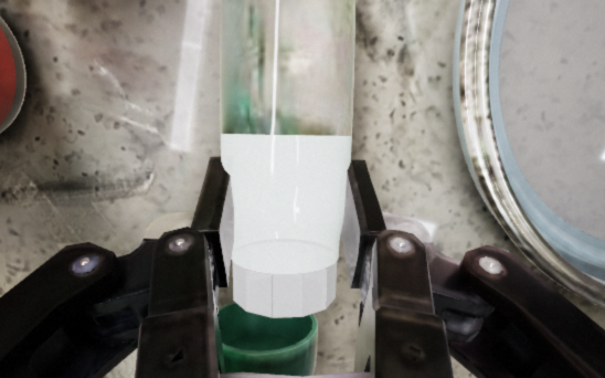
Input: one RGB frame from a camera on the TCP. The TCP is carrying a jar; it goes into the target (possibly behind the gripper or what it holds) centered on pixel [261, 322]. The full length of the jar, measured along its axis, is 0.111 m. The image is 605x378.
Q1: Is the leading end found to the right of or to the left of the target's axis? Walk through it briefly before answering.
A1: Leading end at [284, 293], target at [261, 322]
Gap along the axis ≈ 12.4 mm
Pushed straight in, it lands at [283, 325]
Its miss has a component of 22.4 px right
Scale that way ≈ 2.73 px/mm
Offset = 22.4 / 2.73 = 8.2 mm
Answer: Right
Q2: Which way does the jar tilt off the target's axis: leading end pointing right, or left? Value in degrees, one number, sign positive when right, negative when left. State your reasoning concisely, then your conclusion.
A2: Leading end at [284, 293]
50 mm back along its center line: [285, 150]
If it were straight, that would be at [286, 150]
The difference has a component of 1.3 px left
At about 3.07 px/mm, that's 1.3 / 3.07 = 0.4 mm
Its tail end leans asin(0.4 / 50) = 0° that way
Answer: 0
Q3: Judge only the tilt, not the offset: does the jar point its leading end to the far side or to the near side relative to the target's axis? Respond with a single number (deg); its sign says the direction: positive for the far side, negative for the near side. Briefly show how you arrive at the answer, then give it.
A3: If it were straight, the jar would be seen about 66° from end-on
It's seen about 65° from end-on
Its tail end leans 66 - 65 = 1° to the near side, so its leading end points to the far side
Answer: 1
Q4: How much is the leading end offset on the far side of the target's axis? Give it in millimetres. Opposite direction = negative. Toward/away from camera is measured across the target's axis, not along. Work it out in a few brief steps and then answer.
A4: Leading end at [284, 293], target at [261, 322]
Gap along the axis ≈ 12.4 mm
Pushed straight in, it lands at [283, 325]
Its miss has a component of 2.8 px to the near side
Scale that way ≈ 1.35 px/mm
Offset = 2.8 / 1.35 = 2.1 mm
Answer: -2.1
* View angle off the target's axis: 62 deg
